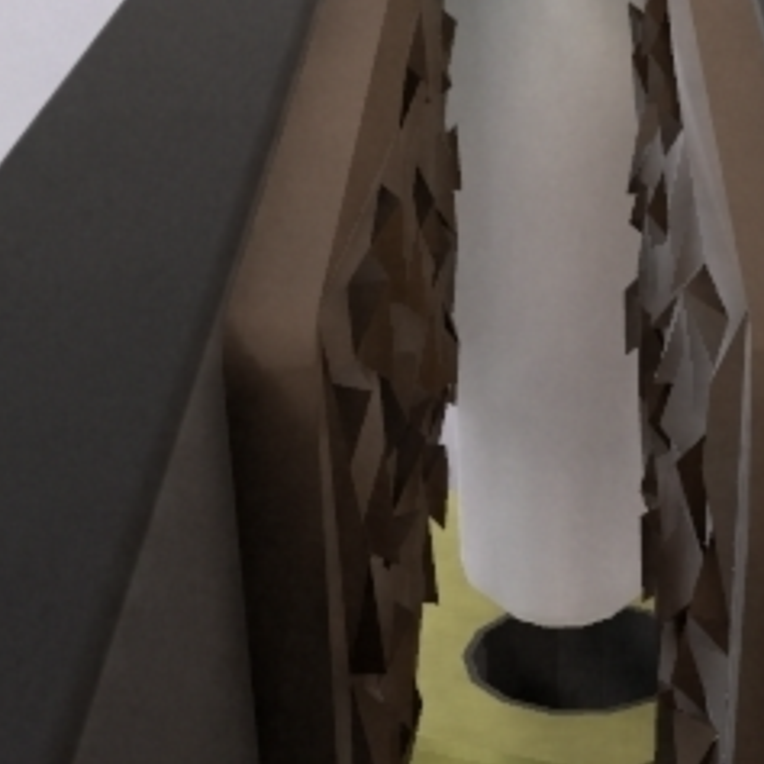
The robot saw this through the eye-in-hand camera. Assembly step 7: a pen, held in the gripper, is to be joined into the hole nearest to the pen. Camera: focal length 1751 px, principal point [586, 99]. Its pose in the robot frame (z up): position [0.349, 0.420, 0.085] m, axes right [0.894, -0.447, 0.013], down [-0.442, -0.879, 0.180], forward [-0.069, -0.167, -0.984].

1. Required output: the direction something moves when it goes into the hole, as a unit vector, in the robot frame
[-0.44, -0.90, 0.00]

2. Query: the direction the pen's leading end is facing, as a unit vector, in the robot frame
[-0.43, -0.89, -0.12]

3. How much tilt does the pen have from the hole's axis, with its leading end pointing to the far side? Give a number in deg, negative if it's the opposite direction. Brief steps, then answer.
Leading end at [564, 591]
20 mm back along its center line: [556, 217]
If it were straight, that would be at [559, 202]
The difference has a component of 12.0 px to the near side
At about 5.1 px/mm, that's 12.0 / 5.1 = 2.4 mm
Its tail end leans asin(2.4 / 20) = 7° that way, so its leading end points to the far side
So: +7

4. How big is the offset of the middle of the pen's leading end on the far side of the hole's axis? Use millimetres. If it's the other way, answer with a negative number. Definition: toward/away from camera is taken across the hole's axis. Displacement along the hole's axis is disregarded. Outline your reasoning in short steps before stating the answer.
Leading end at [564, 591], hole at [580, 653]
Gap along the axis ≈ 3.5 mm
Pushed straight in, it lands at [565, 655]
Its miss has a component of 1.2 px to the near side
Scale that way ≈ 9.74 px/mm
Offset = 1.2 / 9.74 = 0.1 mm
So: -0.1

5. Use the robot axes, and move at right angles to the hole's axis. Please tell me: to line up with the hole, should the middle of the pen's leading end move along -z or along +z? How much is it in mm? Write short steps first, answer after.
Move right ≈ 0.8 mm, along [0.90, -0.44, 0.00]
Move to the far side ≈ 0.1 mm, along [0.00, 0.00, -1.00]
z: 0.8 × 0.0 + 0.1 × -1.0 = -0.1 mm
So: 0.1 mm -z

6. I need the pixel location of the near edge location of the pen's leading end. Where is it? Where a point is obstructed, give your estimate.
[564, 646]

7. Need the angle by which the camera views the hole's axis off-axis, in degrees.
62

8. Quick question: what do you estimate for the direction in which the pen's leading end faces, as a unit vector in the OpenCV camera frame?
[0.01, 0.96, 0.29]

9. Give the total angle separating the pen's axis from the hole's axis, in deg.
7
